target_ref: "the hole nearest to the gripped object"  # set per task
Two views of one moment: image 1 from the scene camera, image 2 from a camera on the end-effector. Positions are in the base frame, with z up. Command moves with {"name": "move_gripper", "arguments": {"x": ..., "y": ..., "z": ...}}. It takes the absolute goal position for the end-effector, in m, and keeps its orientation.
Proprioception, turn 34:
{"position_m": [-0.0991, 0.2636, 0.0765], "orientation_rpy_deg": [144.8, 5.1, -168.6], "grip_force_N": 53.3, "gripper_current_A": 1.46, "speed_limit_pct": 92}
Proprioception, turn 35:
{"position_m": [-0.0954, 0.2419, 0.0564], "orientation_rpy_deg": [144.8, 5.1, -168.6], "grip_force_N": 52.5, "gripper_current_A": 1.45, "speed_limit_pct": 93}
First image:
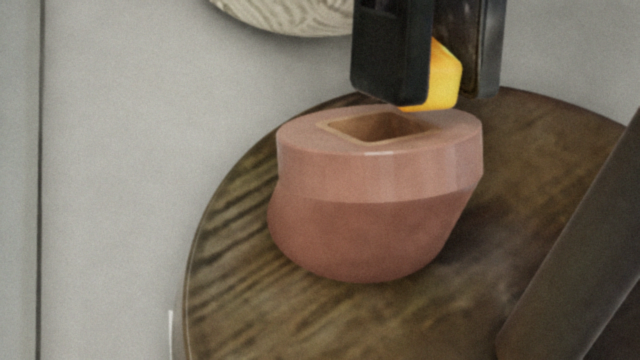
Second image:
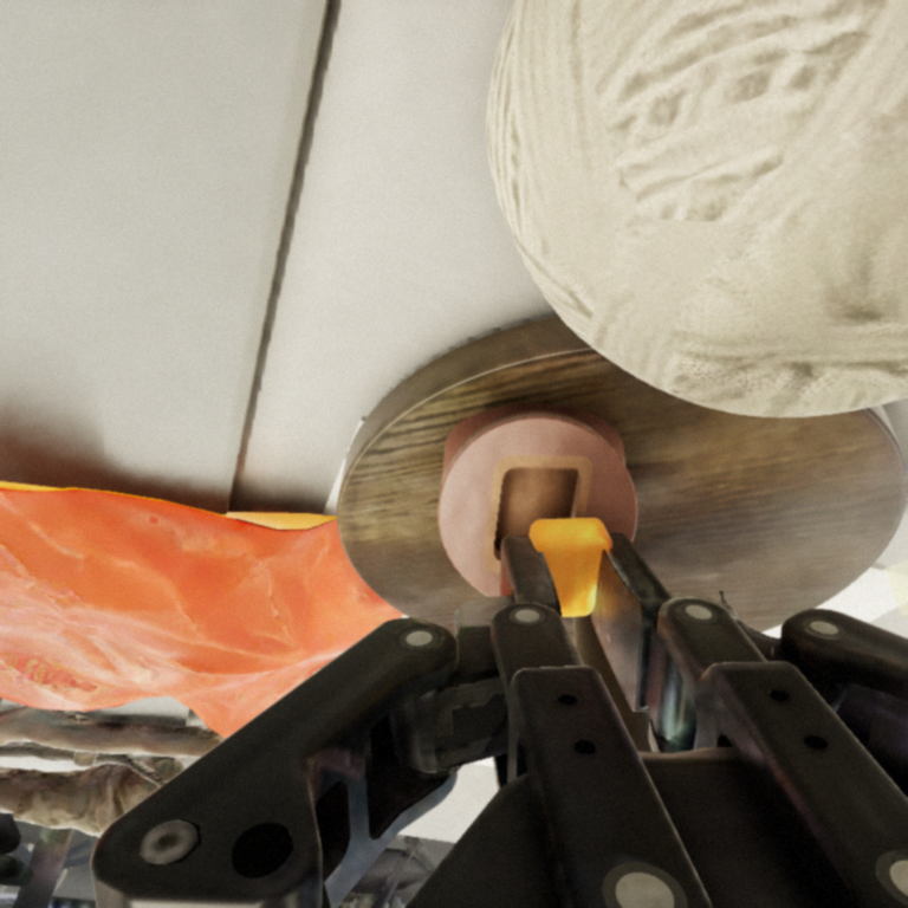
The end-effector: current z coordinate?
0.0564
